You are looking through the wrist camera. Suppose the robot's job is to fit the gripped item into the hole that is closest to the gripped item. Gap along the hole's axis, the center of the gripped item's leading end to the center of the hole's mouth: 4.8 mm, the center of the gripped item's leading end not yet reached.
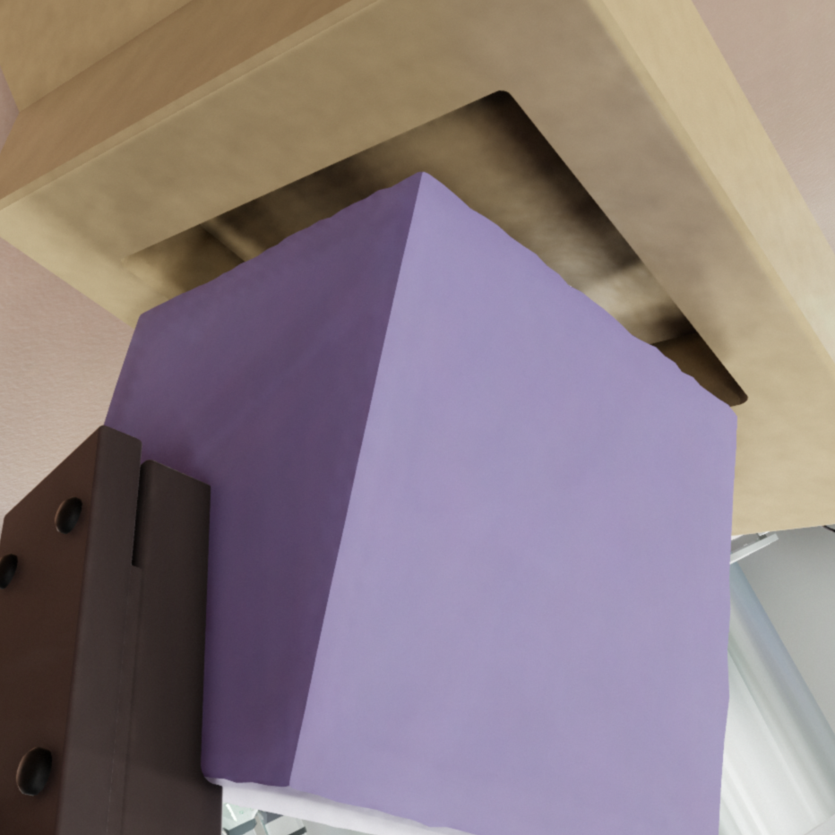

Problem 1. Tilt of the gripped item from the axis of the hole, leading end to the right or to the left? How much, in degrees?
right, 1 degree
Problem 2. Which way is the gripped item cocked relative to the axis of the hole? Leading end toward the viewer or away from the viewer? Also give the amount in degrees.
toward, 5 degrees
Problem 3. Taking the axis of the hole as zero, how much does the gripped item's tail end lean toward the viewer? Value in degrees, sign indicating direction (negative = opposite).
-5
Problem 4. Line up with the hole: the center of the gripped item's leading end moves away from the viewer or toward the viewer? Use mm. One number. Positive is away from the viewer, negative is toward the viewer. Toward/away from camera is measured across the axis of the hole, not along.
0.4
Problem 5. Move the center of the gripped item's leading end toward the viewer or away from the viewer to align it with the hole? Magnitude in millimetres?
away, 0.4 mm
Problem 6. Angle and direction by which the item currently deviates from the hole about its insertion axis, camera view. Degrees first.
8° counterclockwise
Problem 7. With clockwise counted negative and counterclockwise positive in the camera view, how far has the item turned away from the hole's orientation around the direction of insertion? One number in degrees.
+8°
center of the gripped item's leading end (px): [433, 360]
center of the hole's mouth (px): [439, 333]
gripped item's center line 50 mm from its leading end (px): [356, 737]
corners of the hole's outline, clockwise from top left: [116, 260], [506, 86], [753, 403], [402, 471]
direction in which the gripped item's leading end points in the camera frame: [0.19, -0.90, 0.38]
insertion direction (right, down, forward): [0.17, -0.87, 0.46]
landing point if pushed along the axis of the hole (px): [438, 331]
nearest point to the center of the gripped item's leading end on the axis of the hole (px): [434, 362]
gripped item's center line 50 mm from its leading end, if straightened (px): [366, 733]
